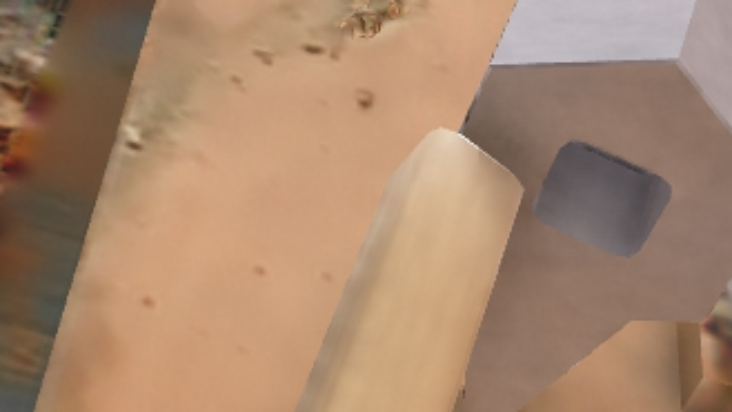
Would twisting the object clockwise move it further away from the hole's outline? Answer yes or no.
Yes
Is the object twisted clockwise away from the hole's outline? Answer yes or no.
Yes
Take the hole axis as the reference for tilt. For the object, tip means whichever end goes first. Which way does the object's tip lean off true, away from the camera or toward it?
Away
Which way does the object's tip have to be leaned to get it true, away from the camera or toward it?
Toward
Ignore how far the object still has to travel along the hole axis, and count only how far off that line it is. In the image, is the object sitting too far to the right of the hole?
No
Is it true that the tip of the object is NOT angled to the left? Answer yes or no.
no
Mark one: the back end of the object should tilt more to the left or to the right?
left
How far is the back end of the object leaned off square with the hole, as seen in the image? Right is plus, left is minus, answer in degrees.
2°
